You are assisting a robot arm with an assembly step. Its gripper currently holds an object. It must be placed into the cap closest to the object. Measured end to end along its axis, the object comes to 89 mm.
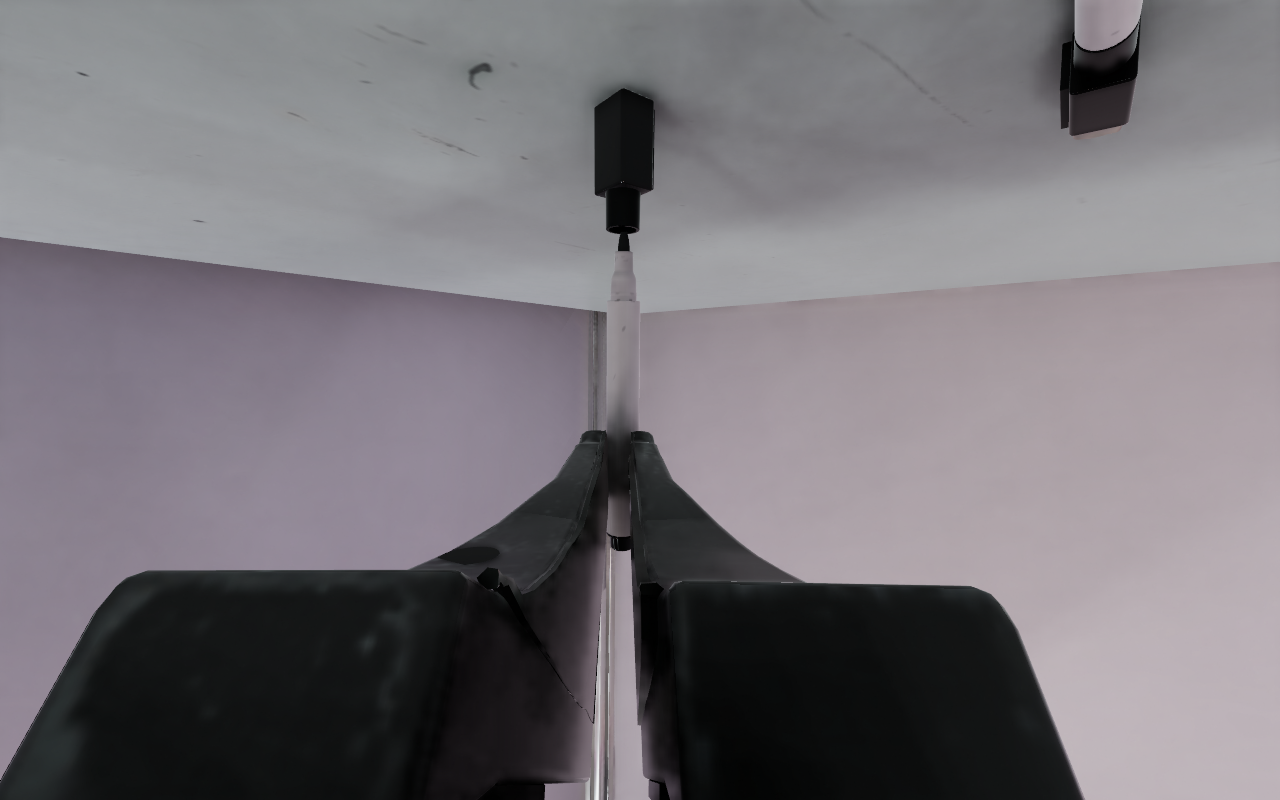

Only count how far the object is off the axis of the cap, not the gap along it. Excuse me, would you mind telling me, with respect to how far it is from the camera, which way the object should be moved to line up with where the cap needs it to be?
Farther from the camera
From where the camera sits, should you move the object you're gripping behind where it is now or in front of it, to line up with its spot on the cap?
Behind
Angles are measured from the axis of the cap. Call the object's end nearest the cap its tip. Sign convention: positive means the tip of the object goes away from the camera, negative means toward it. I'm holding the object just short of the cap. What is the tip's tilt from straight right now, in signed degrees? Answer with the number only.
-6
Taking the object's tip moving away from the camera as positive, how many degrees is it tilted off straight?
-6°
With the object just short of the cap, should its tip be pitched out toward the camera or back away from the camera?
Back away from the camera
